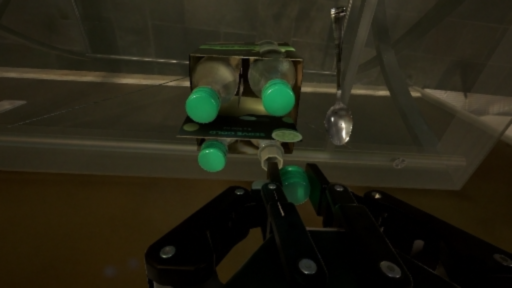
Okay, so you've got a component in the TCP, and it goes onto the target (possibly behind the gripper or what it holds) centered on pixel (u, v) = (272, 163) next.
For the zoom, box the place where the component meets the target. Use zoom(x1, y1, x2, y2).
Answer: zoom(210, 100, 320, 210)
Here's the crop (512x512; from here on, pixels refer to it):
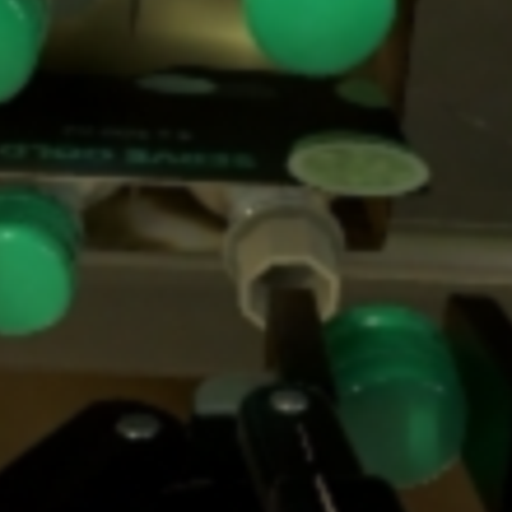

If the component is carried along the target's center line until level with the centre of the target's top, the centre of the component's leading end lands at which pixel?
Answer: [348, 250]

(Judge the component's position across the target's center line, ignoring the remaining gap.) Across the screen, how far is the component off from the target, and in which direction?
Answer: 12.9 mm to the right

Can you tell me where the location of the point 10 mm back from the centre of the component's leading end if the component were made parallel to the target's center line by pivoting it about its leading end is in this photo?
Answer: [382, 404]

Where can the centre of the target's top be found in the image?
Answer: [289, 296]

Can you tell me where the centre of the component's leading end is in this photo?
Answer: [373, 362]

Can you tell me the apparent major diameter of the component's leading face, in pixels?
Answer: 154

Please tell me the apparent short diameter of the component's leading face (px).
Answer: 113

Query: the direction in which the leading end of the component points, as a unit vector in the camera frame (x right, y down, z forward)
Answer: [-0.01, -0.55, 0.83]

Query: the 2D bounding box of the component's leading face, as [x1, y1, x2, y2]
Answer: [297, 302, 450, 417]

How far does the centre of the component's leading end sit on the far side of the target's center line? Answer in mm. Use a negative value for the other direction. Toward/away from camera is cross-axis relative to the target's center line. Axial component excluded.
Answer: -8.6

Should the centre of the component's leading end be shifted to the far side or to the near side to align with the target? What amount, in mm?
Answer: 8.6 mm to the far side

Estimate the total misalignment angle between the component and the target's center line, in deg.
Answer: 1.1
